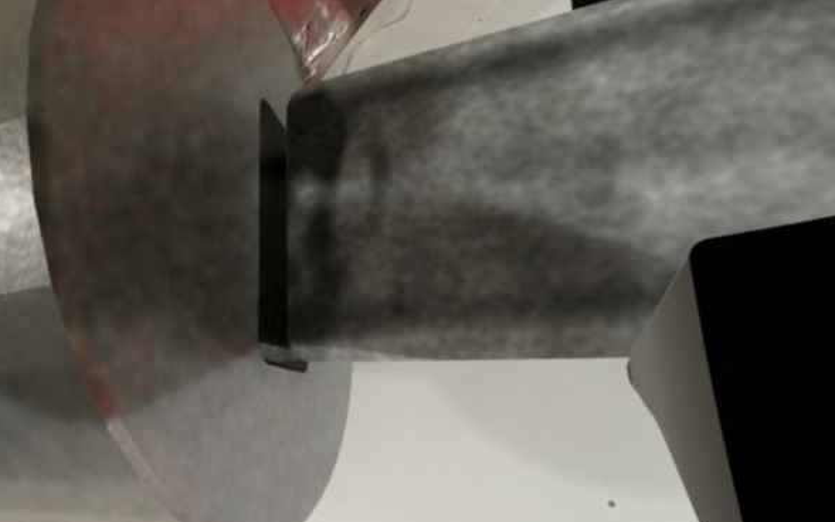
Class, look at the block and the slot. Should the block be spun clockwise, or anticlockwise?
clockwise
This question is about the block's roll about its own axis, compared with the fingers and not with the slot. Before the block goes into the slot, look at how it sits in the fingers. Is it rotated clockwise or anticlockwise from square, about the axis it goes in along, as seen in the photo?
It's rotated anticlockwise from square.
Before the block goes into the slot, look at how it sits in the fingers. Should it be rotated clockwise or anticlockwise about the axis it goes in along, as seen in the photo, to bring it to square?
It should be rotated clockwise.
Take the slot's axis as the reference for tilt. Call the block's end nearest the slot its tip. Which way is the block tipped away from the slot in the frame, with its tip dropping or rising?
rising
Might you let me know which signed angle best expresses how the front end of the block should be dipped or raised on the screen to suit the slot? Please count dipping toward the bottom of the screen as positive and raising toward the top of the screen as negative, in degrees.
+2°
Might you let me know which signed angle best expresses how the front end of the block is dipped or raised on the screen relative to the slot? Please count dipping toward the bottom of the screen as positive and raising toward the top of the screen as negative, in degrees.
-2°
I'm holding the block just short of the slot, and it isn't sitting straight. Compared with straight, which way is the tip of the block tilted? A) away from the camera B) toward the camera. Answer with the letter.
A
